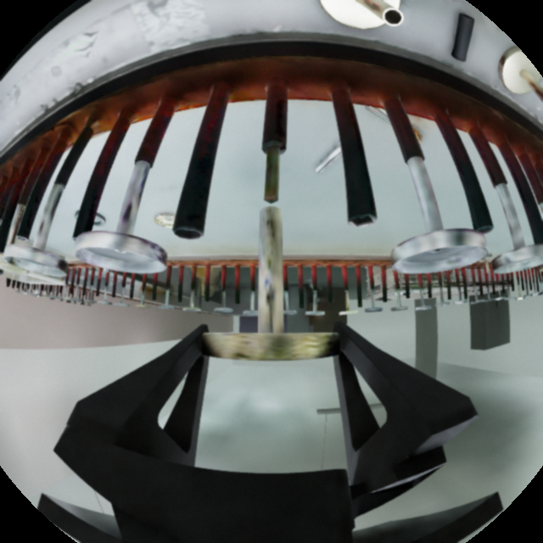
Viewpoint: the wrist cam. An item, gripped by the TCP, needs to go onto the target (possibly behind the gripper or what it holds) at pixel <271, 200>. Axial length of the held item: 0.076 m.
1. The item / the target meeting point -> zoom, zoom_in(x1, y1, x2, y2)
zoom_in(220, 170, 320, 270)
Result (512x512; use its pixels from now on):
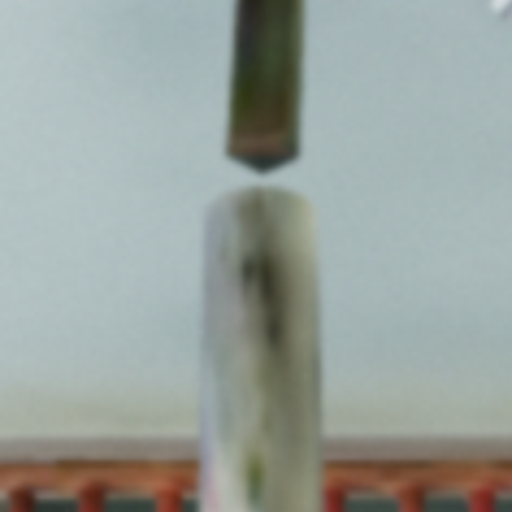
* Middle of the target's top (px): [263, 156]
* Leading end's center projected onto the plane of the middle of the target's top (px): [261, 168]
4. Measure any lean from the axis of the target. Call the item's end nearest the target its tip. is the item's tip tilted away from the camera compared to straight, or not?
yes
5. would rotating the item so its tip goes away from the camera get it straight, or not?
no
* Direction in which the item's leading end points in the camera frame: [0.00, -0.96, 0.29]
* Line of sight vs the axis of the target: 59 degrees
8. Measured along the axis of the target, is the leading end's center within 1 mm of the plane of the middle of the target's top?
No
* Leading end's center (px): [261, 217]
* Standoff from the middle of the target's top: 6.2 mm
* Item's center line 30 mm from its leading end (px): [260, 474]
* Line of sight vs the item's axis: 58 degrees
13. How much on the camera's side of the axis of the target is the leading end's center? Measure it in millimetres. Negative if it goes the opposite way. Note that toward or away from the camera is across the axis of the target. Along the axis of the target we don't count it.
-2.7
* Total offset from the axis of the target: 2.7 mm
